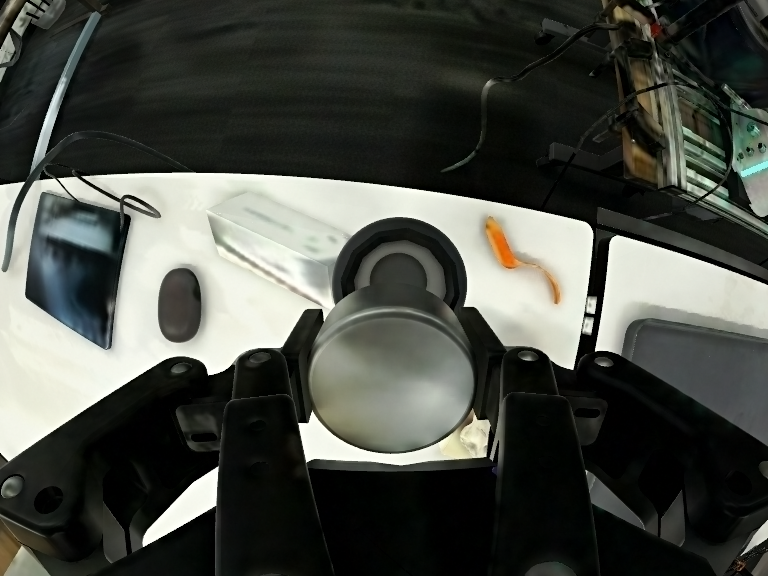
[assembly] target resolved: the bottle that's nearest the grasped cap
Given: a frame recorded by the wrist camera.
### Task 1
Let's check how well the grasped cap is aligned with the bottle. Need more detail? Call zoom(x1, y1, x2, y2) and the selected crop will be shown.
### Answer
zoom(250, 120, 670, 540)
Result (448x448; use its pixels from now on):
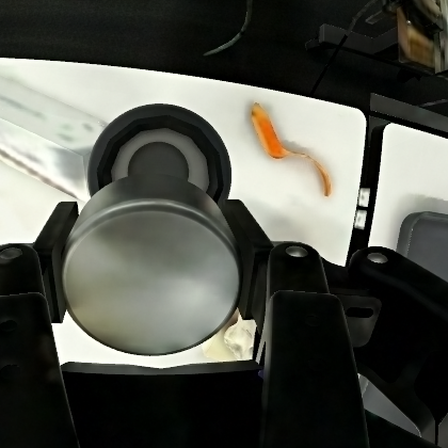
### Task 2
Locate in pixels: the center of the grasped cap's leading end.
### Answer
(151, 249)
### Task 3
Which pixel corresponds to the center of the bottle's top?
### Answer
(160, 178)
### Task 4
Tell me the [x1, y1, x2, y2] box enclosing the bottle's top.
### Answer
[96, 115, 223, 241]
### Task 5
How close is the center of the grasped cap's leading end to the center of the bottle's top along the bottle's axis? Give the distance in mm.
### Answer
Hard to tell when looking along the axis: about 1 to 14 mm. A look from the side would help.
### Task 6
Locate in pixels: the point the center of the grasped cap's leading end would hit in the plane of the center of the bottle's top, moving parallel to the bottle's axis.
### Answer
(151, 242)
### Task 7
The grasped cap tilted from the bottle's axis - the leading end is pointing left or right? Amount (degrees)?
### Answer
0.5° left
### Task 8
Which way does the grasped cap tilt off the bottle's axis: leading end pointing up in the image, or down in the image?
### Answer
up
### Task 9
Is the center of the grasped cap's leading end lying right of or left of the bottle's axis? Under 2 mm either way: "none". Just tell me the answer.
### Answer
left
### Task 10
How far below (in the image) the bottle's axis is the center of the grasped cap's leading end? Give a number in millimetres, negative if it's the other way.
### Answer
22.0
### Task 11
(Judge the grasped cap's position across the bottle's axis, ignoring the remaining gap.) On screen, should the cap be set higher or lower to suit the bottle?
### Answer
higher
